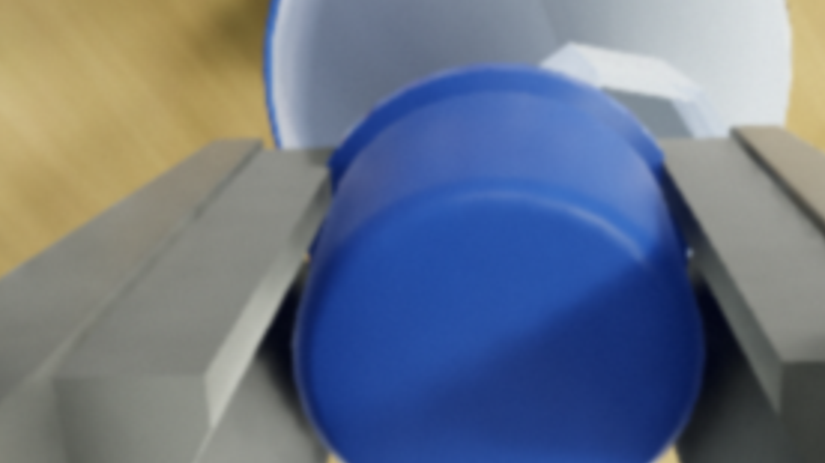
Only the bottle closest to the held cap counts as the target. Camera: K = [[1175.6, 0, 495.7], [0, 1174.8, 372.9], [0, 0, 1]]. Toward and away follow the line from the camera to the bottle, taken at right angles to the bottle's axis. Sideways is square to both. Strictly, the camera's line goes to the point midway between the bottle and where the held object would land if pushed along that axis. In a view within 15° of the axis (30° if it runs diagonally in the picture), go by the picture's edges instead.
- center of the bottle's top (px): (621, 206)
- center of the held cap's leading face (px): (498, 247)
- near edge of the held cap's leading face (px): (404, 84)
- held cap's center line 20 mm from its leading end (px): (498, 360)
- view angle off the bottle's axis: 19.1°
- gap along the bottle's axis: 14.1 mm
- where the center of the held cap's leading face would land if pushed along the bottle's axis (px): (485, 206)
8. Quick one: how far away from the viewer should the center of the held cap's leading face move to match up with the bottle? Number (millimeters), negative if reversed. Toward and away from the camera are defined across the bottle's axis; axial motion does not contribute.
6.9
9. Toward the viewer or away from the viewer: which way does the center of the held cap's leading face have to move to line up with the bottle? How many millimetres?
away, 6.9 mm
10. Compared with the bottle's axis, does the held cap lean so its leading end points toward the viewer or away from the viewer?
toward
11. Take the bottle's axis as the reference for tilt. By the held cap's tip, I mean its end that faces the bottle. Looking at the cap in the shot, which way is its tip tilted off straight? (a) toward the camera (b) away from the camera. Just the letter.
a
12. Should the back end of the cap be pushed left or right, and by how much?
Right, 8.4°
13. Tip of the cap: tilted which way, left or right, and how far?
8.4° to the right
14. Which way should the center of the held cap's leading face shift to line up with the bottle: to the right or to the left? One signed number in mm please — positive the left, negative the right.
-12.3
